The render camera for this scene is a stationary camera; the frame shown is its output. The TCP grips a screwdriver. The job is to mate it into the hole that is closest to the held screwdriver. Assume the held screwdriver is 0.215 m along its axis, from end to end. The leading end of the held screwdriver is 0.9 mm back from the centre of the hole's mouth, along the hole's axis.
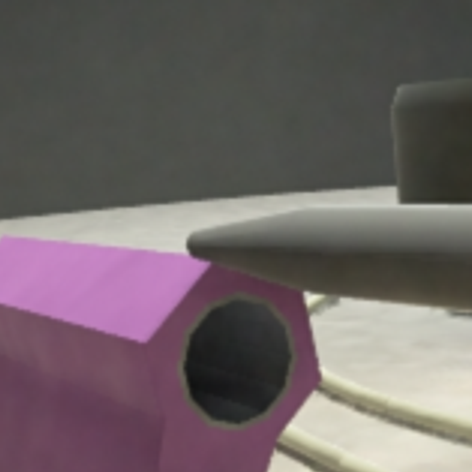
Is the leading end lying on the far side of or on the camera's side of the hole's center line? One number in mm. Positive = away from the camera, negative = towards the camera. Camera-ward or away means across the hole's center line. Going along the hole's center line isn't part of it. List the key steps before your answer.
Leading end at [199, 244], hole at [238, 362]
Gap along the axis ≈ 0.9 mm
Pushed straight in, it lands at [193, 244]
Its miss has a component of 66.1 px towards the camera
Scale that way ≈ 10.7 px/mm
Offset = 66.1 / 10.7 = 6.2 mm
Answer: -6.2
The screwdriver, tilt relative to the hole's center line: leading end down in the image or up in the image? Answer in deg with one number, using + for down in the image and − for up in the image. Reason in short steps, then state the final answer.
Leading end at [199, 244]
20 mm back along its center line: [365, 252]
If it were straight, that would be at [357, 260]
The difference has a component of 9.7 px up in the image
At about 16.01 px/mm, that's 9.7 / 16.01 = 0.6 mm
Its tail end leans asin(0.6 / 20) = 2° that way, so its leading end points down in the image
Answer: 2
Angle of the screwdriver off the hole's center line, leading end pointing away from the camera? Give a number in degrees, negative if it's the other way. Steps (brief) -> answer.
Leading end at [199, 244]
20 mm back along its center line: [365, 252]
If it were straight, that would be at [357, 260]
The difference has a component of 6.1 px away from the camera
At about 12.58 px/mm, that's 6.1 / 12.58 = 0.5 mm
Its tail end leans asin(0.5 / 20) = 1° that way, so its leading end points towards the camera
Answer: -1
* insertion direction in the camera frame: [-0.39, -0.17, 0.91]
